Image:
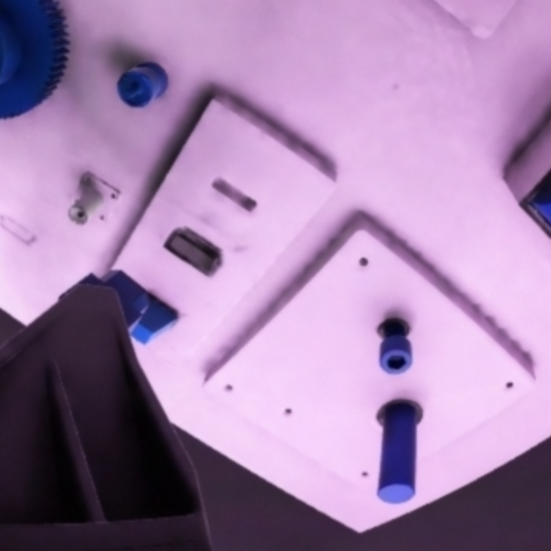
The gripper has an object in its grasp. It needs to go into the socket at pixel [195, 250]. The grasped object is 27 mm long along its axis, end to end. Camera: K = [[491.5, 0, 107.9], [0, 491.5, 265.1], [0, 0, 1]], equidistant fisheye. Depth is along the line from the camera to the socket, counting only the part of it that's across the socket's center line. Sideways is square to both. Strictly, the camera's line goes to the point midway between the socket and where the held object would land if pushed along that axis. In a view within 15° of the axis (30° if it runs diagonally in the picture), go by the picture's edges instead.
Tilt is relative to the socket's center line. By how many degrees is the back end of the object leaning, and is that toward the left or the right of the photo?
11°, toward the left.
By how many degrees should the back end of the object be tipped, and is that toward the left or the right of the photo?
11°, toward the right.
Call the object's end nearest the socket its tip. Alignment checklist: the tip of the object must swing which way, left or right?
left
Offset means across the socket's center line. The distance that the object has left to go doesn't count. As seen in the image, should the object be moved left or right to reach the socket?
Right
